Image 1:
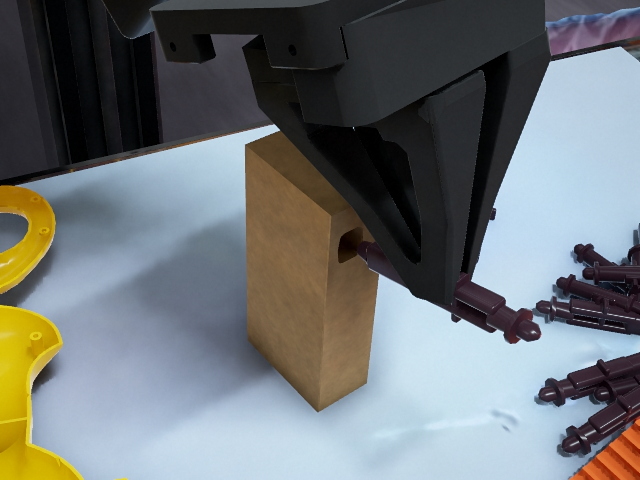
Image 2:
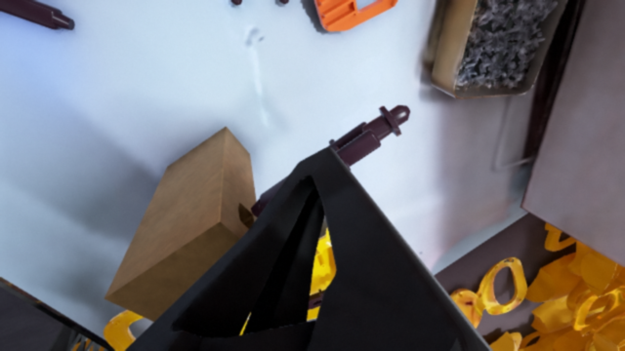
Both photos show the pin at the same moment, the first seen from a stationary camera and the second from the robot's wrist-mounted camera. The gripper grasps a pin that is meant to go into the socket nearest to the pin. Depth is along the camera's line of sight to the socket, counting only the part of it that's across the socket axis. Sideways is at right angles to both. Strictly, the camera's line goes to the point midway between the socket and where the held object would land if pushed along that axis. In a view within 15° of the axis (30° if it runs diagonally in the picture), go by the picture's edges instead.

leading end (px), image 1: x=362, y=247
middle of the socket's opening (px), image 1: x=350, y=244
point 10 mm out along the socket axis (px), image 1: x=370, y=262
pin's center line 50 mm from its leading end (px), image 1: x=491, y=312
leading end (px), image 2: x=255, y=212
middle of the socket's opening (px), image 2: x=246, y=217
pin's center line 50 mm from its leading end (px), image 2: x=366, y=137
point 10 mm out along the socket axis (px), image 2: x=267, y=203
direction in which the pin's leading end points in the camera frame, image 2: [-0.80, 0.54, 0.25]
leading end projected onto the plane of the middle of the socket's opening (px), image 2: x=245, y=219
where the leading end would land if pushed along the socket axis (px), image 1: x=352, y=239
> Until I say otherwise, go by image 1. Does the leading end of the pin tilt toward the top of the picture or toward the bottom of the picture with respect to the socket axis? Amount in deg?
down, 11 deg
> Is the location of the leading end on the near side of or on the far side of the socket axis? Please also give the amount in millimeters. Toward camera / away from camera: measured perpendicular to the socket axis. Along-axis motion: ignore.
near side, 0.9 mm
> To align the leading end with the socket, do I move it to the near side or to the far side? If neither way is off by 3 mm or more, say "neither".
neither
